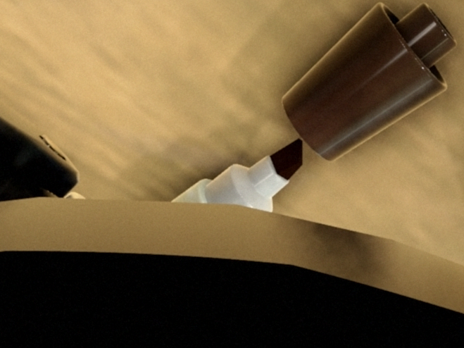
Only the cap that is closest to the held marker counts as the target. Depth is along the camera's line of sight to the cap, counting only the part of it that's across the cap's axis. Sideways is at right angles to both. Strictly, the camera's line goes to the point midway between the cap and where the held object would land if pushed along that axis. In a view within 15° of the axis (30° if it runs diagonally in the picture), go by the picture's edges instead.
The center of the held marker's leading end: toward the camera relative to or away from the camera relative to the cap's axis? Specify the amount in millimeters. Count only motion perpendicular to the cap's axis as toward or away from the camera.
0 mm
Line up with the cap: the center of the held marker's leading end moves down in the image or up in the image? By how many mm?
Up, 2 mm
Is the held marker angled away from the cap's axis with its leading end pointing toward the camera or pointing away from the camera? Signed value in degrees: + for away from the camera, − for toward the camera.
-0.2
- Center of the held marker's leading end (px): [303, 146]
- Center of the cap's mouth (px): [308, 129]
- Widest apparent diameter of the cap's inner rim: 75 px
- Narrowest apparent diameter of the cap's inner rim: 19 px
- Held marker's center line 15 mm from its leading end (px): [245, 191]
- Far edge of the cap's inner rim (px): [316, 123]
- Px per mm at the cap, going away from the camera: 1.4
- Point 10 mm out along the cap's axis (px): [268, 161]
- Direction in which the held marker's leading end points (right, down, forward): [0.69, -0.54, -0.49]
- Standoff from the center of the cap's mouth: 3 mm
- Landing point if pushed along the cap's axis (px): [315, 137]
